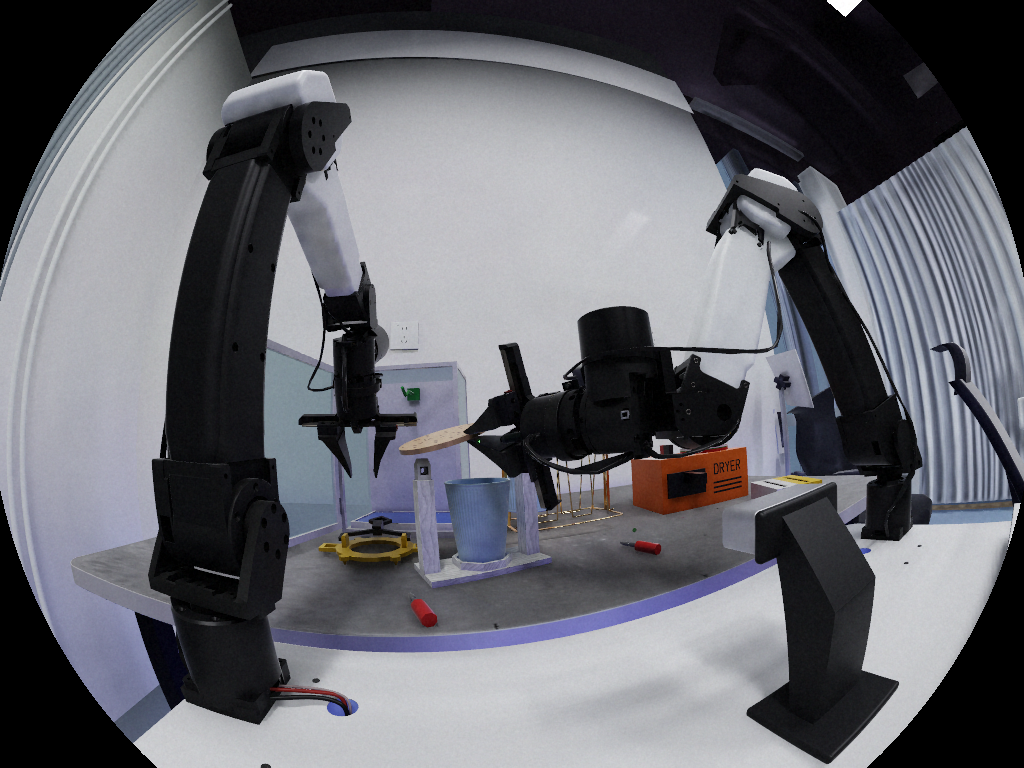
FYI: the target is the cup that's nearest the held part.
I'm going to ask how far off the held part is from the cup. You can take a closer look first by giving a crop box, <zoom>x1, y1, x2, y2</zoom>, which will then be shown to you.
<zoom>340, 350, 550, 560</zoom>
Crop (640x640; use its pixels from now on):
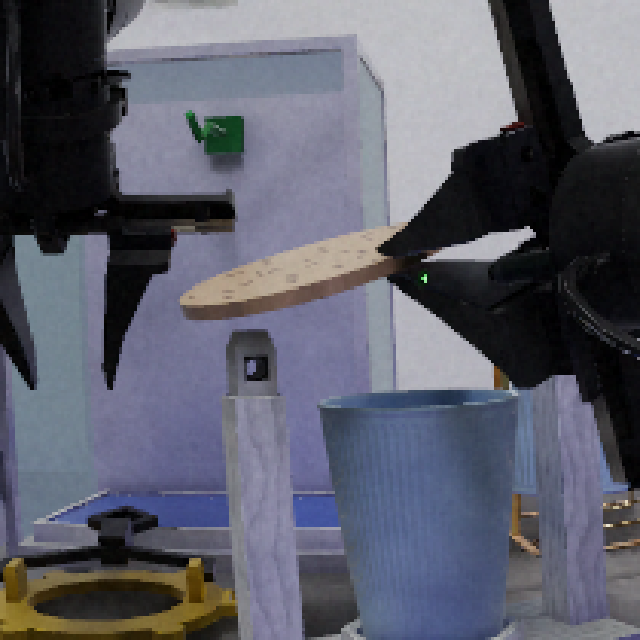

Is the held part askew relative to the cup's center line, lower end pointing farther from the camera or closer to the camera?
Farther

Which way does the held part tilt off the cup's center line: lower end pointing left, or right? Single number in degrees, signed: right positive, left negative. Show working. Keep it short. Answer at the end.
Lower end at (316, 275)
10 mm back along its center line: (309, 251)
If it were straight, that would be at (315, 250)
The difference has a component of 5.9 px left
At about 2.5 px/mm, that's 5.9 / 2.5 = 2.4 mm
Its rear end leans asin(2.4 / 10) = 14° that way, so its lower end points right
So: 14

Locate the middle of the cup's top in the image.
(418, 398)

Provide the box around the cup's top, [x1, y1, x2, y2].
[316, 388, 520, 409]

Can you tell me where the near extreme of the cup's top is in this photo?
(423, 407)

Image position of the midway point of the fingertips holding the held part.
(387, 262)

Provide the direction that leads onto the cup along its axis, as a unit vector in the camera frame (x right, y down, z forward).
[0.06, 0.98, -0.17]

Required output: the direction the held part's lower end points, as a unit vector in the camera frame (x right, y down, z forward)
[0.26, 0.96, 0.05]

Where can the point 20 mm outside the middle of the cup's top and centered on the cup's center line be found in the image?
(415, 349)

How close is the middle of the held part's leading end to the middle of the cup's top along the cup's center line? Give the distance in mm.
51.6 mm

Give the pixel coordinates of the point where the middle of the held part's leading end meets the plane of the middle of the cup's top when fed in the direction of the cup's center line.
(323, 403)
